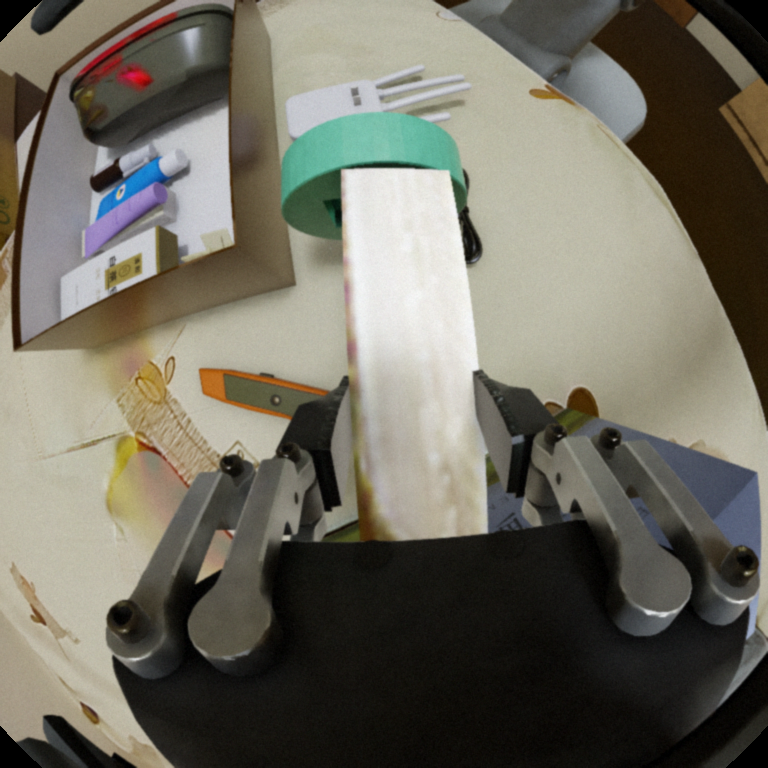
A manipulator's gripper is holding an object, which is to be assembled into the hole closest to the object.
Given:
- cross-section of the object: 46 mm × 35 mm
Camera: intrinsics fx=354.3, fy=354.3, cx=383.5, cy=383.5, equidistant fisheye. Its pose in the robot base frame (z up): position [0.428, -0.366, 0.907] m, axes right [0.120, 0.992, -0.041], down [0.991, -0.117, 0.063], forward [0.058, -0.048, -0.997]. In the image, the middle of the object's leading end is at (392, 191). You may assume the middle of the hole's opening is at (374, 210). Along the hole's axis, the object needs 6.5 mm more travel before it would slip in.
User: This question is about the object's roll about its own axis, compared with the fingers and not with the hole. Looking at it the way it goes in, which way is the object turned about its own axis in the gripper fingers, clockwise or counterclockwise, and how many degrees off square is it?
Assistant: 7° clockwise
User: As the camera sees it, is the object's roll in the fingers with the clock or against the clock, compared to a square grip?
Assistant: with the clock
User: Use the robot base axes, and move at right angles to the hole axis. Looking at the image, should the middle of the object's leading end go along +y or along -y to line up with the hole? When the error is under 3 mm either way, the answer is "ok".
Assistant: -y
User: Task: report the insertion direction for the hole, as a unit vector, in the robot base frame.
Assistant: [-1.00, 0.04, 0.00]
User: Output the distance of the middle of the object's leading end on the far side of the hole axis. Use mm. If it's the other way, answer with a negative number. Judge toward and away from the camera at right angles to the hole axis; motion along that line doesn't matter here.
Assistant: -33
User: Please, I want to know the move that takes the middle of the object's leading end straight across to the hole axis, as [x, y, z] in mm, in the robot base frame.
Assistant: [-0.3, -9.6, -33.4]
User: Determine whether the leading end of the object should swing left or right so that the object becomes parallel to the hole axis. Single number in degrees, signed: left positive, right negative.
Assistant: 1
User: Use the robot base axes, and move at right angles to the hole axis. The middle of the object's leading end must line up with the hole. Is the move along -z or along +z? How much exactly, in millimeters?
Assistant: -z, 33 mm
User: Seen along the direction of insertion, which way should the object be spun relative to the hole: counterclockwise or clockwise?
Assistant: It should be spun counterclockwise.
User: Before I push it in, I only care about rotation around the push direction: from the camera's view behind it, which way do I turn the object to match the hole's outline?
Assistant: Counterclockwise
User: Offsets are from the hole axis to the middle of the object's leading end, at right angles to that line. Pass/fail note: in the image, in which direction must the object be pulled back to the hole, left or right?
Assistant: Left
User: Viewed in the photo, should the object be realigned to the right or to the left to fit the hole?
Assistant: Left
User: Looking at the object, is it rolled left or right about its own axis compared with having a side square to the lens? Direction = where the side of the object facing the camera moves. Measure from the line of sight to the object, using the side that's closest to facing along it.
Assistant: right
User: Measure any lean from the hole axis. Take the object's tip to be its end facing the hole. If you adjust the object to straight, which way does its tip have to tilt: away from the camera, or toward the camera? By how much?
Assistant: Toward the camera, 9 degrees
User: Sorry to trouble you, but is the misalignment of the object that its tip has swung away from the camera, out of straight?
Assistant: Yes
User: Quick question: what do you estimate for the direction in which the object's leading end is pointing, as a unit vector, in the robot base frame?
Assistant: [-0.99, 0.05, -0.16]
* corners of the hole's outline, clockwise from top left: (322, 200), (422, 190), (418, 220), (335, 227)
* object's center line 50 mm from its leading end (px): (401, 289)
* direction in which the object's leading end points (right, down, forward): [-0.07, -0.99, 0.10]
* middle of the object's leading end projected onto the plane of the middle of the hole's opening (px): (390, 180)
